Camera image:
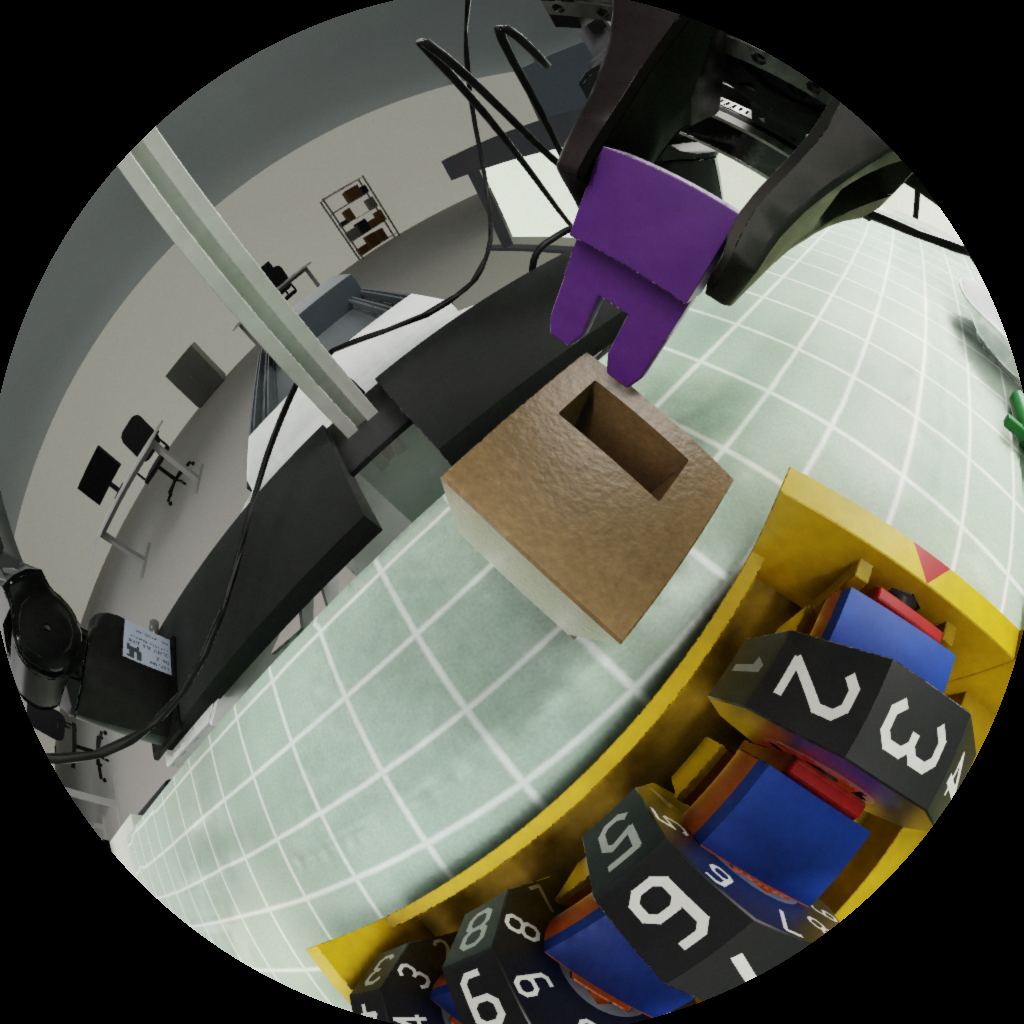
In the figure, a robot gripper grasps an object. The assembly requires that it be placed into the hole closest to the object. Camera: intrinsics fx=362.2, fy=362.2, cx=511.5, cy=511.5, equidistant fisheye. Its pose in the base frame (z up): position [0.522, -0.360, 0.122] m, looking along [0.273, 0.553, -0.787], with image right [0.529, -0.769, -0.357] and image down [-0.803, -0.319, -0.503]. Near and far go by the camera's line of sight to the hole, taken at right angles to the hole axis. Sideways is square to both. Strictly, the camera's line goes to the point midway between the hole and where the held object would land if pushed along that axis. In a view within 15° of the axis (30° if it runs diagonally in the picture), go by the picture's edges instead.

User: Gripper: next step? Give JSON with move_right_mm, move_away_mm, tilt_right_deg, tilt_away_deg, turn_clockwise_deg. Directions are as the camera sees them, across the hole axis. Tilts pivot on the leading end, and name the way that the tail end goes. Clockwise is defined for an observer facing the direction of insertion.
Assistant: {"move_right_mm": 15.8, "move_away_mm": -13.5, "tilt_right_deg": -3, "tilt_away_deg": -12, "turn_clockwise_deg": 1}

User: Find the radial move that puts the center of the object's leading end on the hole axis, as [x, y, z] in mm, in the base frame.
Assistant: [-12.7, -14.4, -8.1]

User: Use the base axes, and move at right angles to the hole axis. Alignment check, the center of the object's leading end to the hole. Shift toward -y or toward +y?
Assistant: -y

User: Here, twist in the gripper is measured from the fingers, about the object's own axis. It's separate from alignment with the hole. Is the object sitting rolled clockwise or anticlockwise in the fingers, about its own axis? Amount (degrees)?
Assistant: 1 degree clockwise

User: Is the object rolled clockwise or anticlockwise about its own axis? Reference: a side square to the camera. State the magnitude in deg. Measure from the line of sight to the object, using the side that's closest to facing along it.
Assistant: 17 degrees clockwise

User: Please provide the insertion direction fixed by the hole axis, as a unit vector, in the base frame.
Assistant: [0.00, 0.49, -0.87]
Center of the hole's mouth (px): (626, 436)
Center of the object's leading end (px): (590, 357)
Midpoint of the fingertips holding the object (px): (654, 238)
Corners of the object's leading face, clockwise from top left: (546, 333), (556, 328), (634, 384), (627, 391)
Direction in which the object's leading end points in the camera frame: [-0.20, 0.42, 0.88]
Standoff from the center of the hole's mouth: 0.0031 m
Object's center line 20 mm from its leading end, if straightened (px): (614, 295)
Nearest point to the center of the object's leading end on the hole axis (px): (631, 430)
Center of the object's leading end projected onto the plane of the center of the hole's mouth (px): (587, 365)
